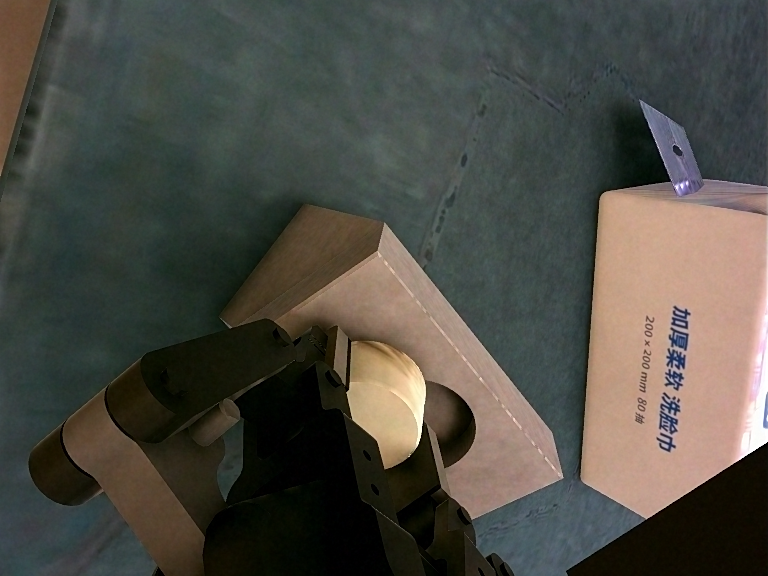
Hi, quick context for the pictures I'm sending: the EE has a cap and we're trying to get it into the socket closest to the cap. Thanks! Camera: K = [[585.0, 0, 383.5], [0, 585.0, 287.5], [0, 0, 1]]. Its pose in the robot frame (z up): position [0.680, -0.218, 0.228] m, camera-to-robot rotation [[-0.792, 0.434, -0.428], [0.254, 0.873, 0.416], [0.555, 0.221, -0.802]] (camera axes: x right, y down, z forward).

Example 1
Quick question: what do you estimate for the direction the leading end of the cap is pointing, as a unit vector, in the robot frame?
[-0.66, -0.01, -0.75]
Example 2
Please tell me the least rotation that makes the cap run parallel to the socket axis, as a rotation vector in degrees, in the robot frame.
[1, -1, 0]
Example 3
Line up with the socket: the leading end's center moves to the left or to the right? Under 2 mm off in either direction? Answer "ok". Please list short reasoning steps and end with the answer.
Leading end at (368, 388), socket at (415, 428)
Gap along the axis ≈ 3.0 mm
Pushed straight in, it lands at (369, 383)
Its miss has a component of 51.0 px to the left
Scale that way ≈ 2.87 px/mm
Offset = 51.0 / 2.87 = 17.8 mm
Answer: right
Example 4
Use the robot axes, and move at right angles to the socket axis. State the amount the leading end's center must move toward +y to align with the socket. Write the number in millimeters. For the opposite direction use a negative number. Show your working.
Move to the right ≈ 17.8 mm, along [-0.72, 0.34, 0.61]
Move away from the viewer ≈ 16.8 mm, along [0.26, 0.94, -0.22]
y: 17.8 × 0.34 + 16.8 × 0.94 = 21.8 mm
Answer: 21.8
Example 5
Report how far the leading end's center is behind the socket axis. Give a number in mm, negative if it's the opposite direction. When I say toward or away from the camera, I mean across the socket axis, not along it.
-16.8
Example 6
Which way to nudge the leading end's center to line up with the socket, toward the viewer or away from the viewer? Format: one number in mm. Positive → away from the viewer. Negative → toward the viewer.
16.8
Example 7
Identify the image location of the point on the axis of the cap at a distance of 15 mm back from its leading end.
(362, 418)
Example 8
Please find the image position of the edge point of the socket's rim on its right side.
(475, 435)
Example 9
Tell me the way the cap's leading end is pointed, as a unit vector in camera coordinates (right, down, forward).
[0.11, -0.46, 0.88]
